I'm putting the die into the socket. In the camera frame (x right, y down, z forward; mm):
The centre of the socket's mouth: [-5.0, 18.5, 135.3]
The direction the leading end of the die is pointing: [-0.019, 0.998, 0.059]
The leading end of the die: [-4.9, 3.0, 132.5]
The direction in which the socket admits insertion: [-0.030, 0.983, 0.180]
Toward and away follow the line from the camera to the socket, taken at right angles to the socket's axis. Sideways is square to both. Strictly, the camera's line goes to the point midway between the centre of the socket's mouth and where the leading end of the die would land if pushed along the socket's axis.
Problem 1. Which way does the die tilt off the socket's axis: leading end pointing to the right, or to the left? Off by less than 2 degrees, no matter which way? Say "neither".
neither
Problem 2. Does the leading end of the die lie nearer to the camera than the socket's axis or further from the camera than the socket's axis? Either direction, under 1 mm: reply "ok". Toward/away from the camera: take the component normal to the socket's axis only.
ok
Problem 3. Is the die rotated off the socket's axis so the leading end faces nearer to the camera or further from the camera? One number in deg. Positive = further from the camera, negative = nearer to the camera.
-7
